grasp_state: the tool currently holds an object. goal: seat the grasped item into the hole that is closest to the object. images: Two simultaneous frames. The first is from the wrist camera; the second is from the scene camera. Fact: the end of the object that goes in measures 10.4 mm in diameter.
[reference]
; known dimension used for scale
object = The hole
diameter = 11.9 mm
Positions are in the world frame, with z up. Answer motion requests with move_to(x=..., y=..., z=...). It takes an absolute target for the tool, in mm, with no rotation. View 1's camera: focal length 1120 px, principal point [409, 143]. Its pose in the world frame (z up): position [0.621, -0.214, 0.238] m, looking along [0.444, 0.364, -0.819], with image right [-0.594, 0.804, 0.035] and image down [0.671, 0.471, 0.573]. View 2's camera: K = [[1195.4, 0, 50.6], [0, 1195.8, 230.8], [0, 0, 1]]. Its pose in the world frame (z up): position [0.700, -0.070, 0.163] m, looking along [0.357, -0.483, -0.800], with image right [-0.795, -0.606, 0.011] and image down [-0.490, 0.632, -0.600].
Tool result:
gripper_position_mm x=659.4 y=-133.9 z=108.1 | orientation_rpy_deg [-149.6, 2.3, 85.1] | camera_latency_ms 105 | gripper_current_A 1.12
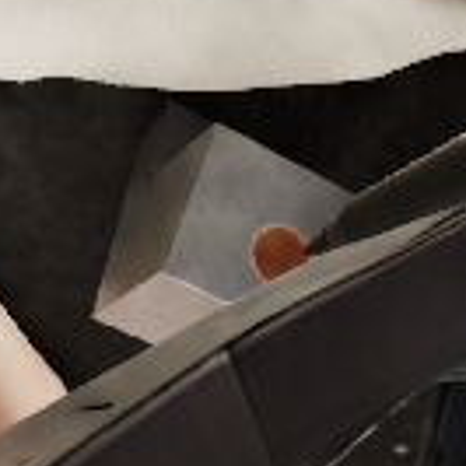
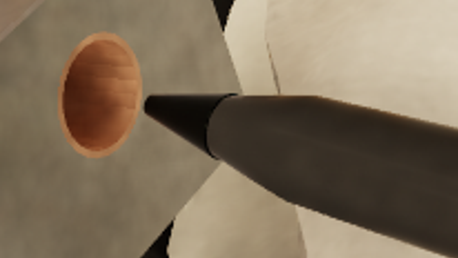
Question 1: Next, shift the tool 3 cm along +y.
move_to(x=659.4, y=-103.9, z=108.1)
